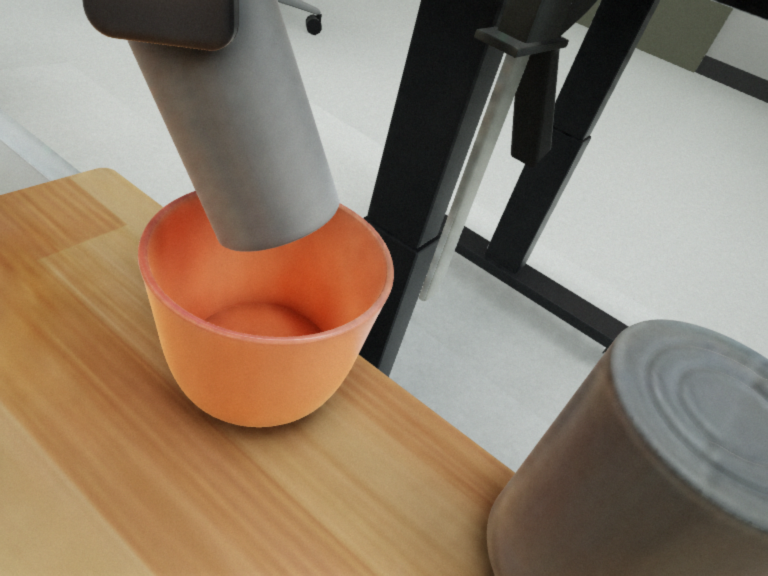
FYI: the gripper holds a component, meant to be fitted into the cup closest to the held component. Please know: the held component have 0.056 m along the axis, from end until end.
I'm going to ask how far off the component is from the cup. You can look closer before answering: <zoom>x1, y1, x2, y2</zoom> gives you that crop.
<zoom>10, 20, 420, 430</zoom>
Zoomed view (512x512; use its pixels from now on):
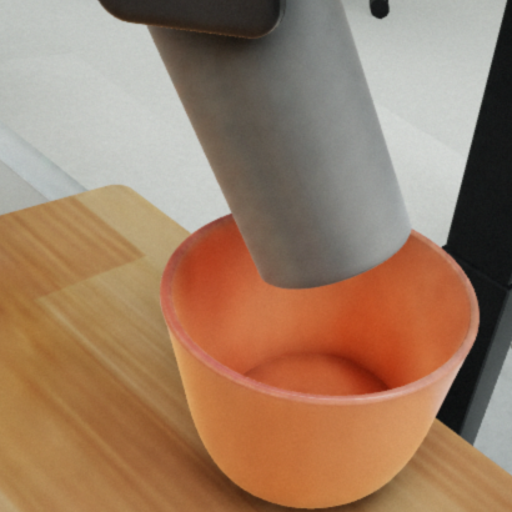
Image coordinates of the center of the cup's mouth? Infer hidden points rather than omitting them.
x=329, y=286
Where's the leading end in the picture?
x=337, y=249
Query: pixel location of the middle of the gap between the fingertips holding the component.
x=222, y=12
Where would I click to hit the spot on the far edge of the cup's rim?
x=339, y=208
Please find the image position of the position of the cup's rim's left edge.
x=175, y=266
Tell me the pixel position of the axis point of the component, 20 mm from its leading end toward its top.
x=295, y=141
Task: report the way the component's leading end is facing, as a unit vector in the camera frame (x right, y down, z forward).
[0.23, 0.82, 0.53]
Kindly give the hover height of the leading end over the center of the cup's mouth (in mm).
9
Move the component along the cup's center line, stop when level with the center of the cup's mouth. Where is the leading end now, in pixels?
x=332, y=287
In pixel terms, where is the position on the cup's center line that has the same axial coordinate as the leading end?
x=334, y=248
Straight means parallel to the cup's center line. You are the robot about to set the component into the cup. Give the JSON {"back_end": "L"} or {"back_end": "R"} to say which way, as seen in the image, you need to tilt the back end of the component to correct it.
{"back_end": "R"}
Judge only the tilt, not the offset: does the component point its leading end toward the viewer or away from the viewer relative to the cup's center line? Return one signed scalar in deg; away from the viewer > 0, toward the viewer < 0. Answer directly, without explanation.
-11
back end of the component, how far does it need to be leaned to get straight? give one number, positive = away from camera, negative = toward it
-11°
